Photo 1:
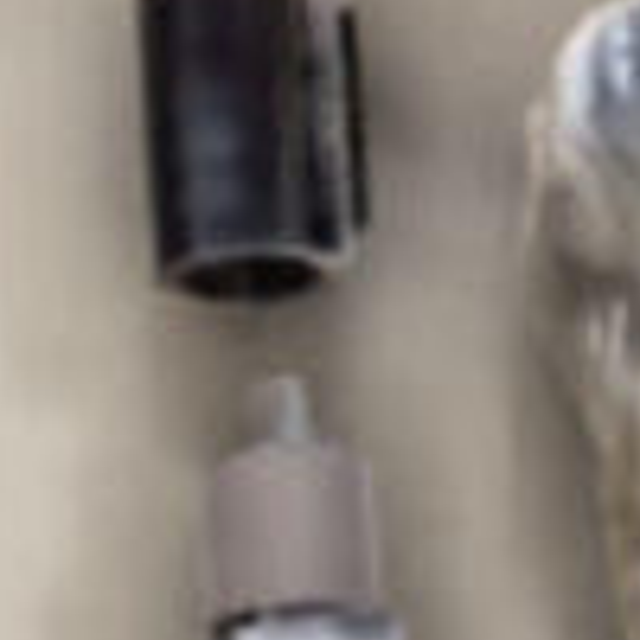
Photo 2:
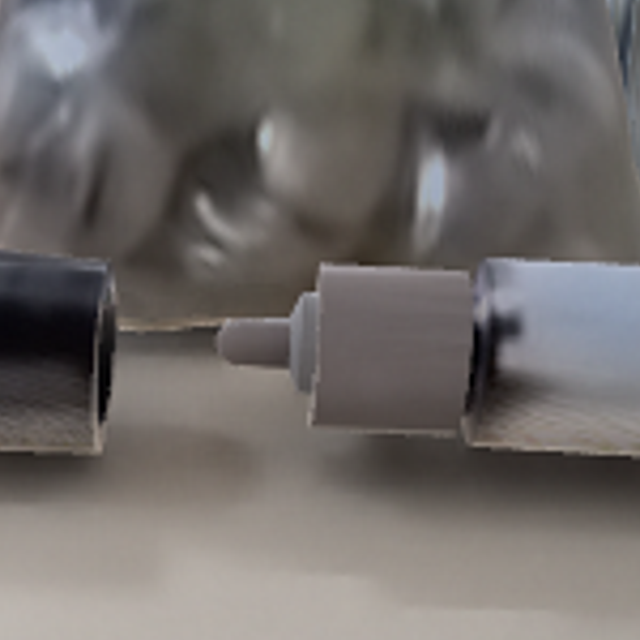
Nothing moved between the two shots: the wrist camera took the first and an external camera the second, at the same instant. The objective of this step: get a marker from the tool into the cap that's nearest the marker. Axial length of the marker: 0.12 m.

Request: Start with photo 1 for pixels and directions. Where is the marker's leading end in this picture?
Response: x=275, y=375
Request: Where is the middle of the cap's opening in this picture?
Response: x=252, y=277
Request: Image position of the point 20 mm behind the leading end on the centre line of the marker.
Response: x=293, y=581
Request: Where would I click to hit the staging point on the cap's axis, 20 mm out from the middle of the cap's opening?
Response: x=264, y=477
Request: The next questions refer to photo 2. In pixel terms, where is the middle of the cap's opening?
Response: x=105, y=359
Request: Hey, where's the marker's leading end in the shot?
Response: x=216, y=341
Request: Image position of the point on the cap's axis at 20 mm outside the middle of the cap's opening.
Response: x=310, y=375
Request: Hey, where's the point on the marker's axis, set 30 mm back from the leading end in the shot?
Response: x=526, y=358
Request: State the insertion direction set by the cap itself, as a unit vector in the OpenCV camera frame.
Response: [-1.00, -0.08, 0.05]
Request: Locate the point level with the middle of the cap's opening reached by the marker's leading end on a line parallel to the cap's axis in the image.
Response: x=107, y=333
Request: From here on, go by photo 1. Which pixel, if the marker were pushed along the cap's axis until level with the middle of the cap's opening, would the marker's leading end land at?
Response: x=269, y=269
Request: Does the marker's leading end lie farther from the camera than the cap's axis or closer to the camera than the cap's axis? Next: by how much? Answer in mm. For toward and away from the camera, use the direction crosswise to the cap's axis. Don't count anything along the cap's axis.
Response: closer, 2.0 mm
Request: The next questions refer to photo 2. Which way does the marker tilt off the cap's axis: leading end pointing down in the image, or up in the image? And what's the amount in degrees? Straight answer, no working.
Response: down, 1°
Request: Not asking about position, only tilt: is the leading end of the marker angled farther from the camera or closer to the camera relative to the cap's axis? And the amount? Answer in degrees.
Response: closer, 1°
